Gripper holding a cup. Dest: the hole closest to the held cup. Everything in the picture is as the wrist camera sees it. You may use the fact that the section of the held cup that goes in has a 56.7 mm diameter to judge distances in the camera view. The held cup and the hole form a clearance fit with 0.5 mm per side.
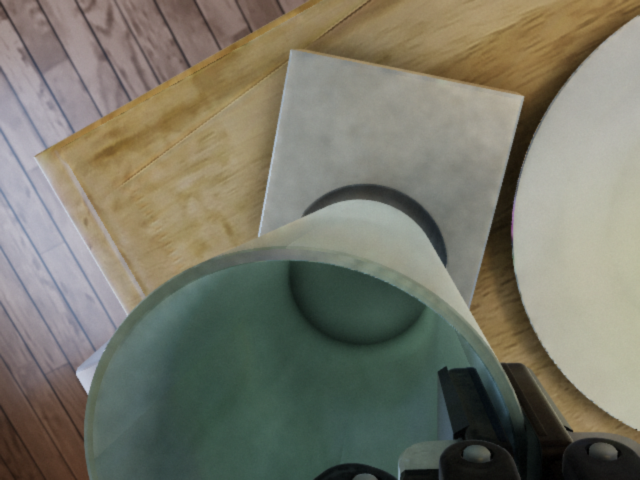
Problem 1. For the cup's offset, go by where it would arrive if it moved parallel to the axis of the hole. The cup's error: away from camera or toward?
Away from the camera.
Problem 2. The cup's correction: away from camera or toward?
Toward the camera.
